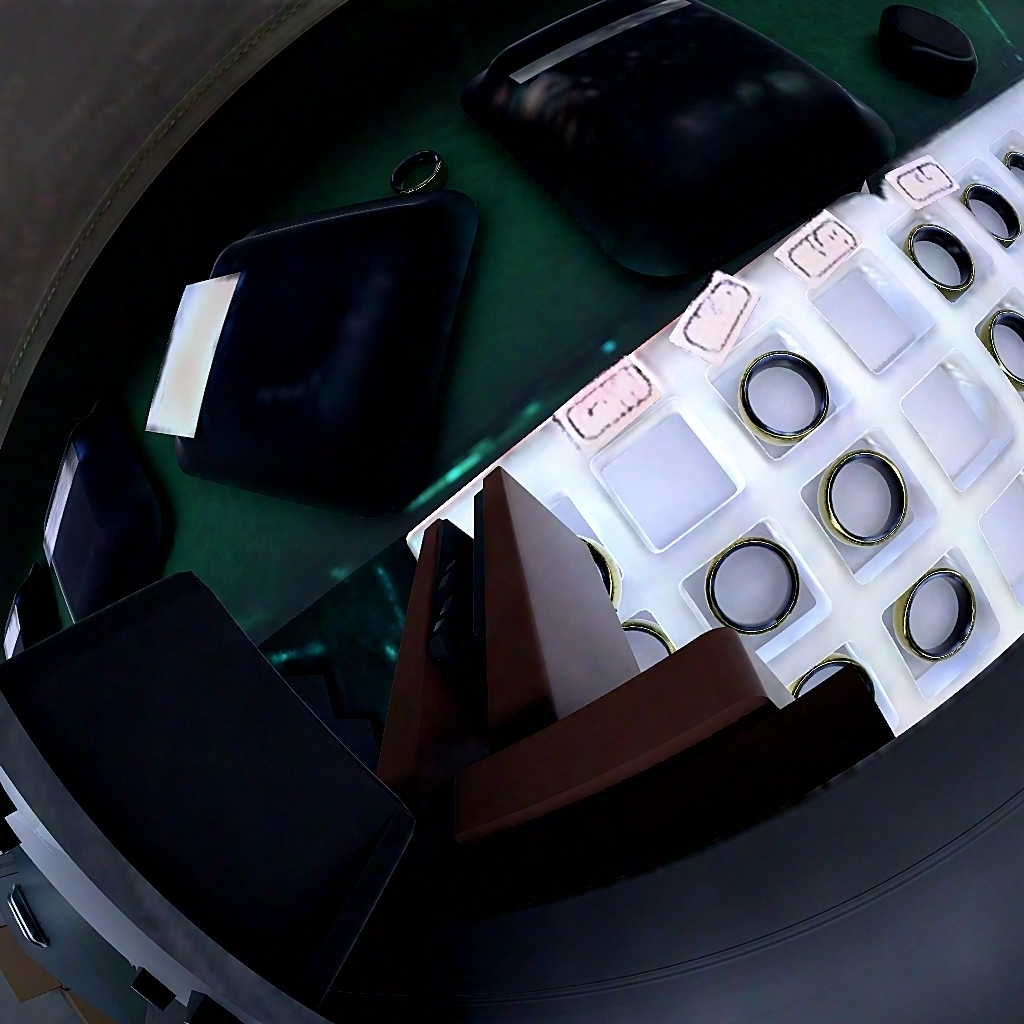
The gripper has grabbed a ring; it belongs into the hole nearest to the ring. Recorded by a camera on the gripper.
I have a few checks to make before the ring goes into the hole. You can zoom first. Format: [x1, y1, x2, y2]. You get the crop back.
[410, 440, 740, 770]
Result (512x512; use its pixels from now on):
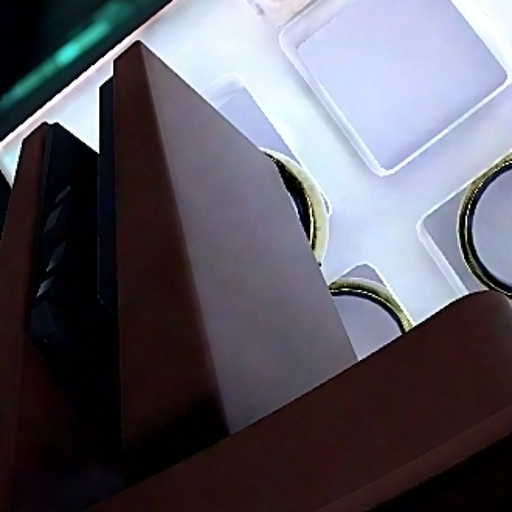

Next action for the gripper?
Swing the ring's rear end 7° right, pivoting on its leading end. Shift the ring 8 mm left and 5 mm toward the top of the picture. Then push it straight in.
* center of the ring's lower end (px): (251, 228)
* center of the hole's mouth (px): (213, 191)
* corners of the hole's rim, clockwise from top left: (101, 171), (233, 69), (335, 212), (193, 311)
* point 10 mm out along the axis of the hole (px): (194, 192)
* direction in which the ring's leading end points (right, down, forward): [0.46, 0.07, 0.89]
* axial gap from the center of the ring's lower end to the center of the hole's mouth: 7 mm
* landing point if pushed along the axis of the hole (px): (262, 225)
